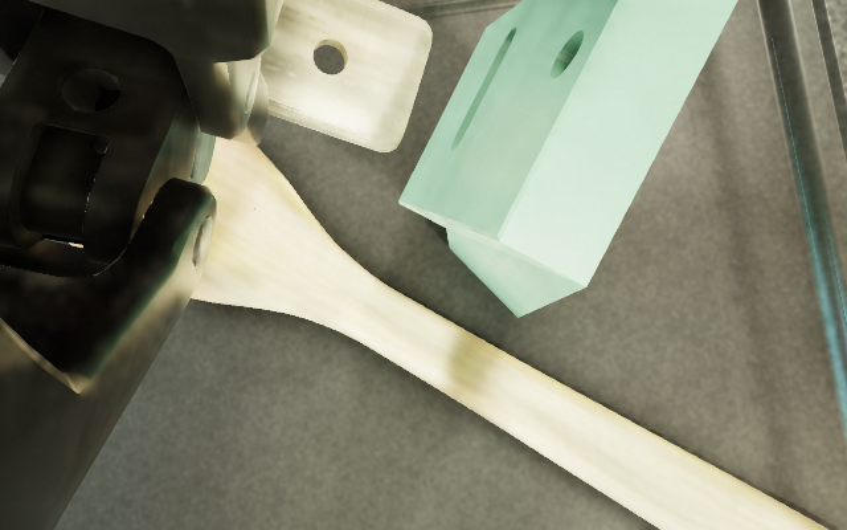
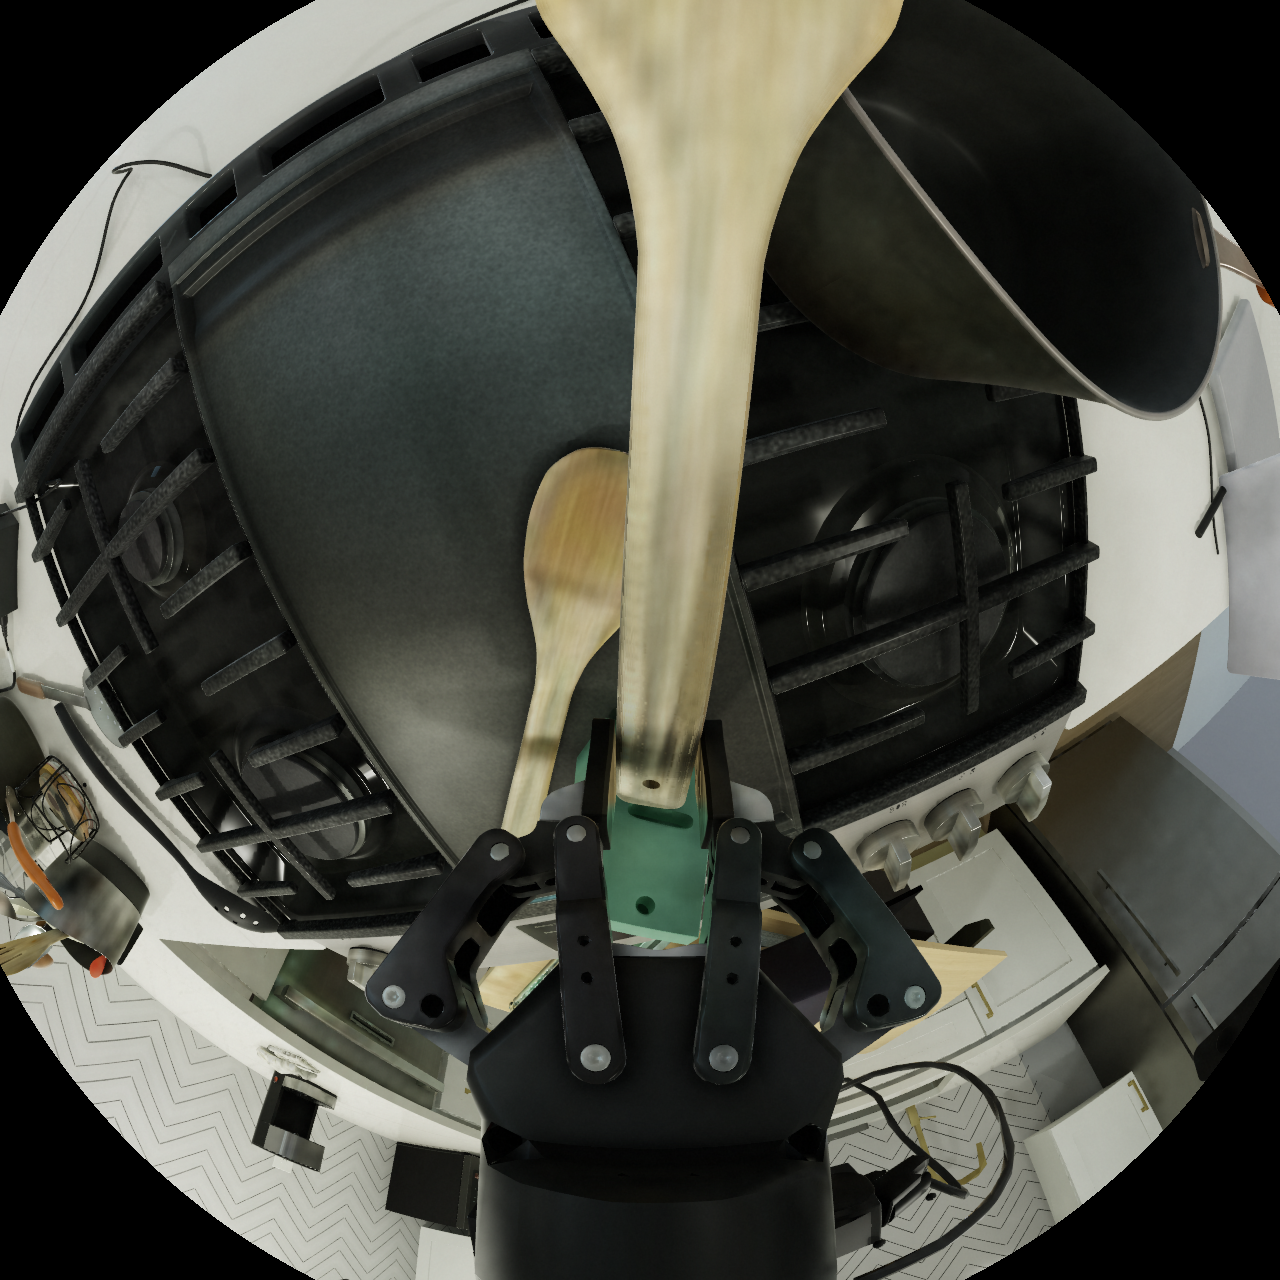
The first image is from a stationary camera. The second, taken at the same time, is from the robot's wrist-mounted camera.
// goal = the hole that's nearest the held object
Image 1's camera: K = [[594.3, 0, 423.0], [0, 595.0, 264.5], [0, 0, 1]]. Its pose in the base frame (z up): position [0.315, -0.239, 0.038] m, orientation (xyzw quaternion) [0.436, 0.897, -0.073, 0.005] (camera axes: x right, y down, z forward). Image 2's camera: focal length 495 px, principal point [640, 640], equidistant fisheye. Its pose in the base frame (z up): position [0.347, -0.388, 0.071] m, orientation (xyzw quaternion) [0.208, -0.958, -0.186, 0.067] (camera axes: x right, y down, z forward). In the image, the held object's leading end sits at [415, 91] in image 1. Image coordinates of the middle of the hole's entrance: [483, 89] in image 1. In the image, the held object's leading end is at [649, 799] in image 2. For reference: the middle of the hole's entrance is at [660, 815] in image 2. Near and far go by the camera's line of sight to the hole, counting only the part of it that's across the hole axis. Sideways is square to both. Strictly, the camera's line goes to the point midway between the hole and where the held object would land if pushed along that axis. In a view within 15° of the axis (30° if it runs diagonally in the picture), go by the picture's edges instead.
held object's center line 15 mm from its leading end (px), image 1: [343, 64]
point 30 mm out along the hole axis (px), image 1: [351, 10]
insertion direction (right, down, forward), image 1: [0.87, 0.43, 0.25]
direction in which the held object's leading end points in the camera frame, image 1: [0.91, 0.26, 0.32]
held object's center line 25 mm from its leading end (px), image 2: [653, 770]
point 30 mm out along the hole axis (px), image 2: [680, 780]
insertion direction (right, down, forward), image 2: [-0.21, 0.70, 0.68]
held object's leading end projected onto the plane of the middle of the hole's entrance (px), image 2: [643, 813]
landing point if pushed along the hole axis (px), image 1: [467, 121]
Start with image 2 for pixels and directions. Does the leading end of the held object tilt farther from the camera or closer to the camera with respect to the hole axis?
farther
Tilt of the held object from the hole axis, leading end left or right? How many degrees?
8° right
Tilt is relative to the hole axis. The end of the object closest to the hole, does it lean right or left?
It leans right.
